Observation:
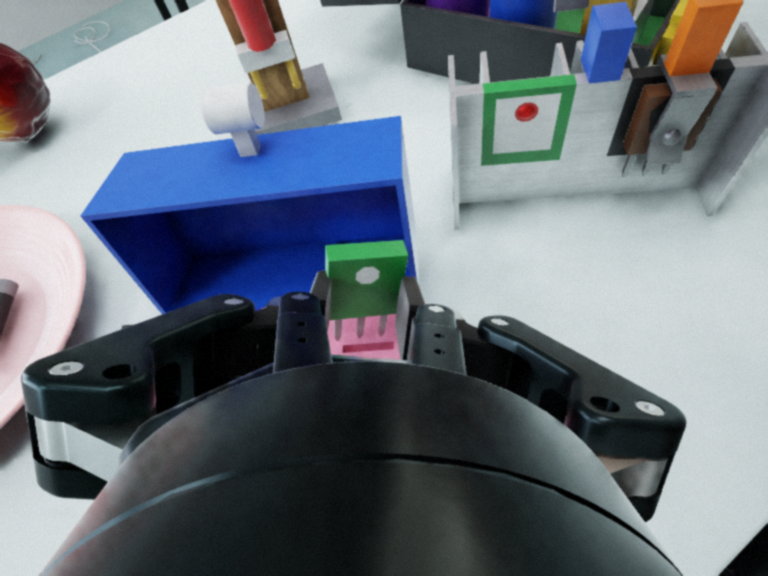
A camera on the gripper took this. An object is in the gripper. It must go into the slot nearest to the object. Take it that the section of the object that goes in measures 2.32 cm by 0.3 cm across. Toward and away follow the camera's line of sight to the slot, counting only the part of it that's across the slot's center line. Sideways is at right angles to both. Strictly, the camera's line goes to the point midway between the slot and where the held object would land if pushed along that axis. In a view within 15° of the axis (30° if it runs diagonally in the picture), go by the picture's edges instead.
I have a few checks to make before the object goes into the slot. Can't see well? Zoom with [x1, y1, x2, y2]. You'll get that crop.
[280, 220, 430, 370]
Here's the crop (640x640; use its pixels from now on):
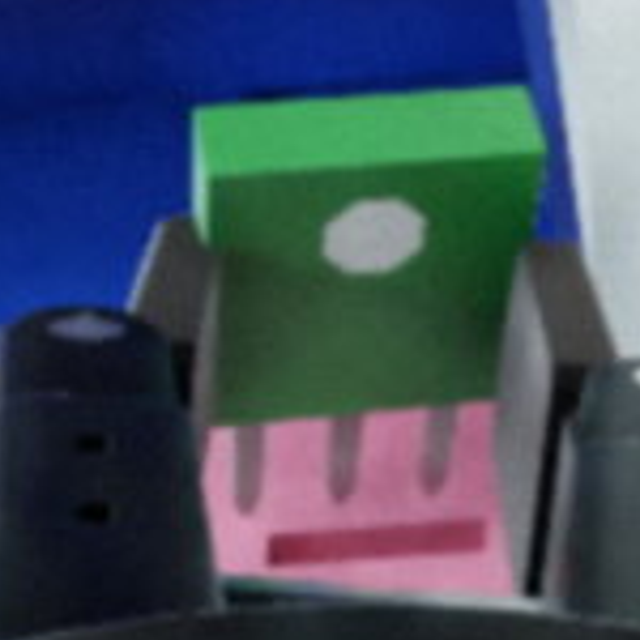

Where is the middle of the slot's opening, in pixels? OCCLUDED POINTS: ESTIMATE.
[375, 542]

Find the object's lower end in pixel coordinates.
[338, 502]

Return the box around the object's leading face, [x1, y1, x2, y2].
[236, 485, 439, 520]

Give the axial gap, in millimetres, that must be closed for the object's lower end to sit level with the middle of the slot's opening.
11.0 mm

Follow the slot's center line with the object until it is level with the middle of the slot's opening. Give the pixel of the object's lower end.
[357, 545]

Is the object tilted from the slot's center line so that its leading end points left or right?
Left

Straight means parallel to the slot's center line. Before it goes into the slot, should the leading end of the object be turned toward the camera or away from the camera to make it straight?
away

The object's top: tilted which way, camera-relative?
Away from the camera.

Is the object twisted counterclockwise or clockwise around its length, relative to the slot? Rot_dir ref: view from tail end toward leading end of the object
Counterclockwise

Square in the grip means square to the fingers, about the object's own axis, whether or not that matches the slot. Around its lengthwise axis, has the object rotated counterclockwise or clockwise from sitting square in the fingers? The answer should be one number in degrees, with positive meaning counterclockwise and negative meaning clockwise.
13
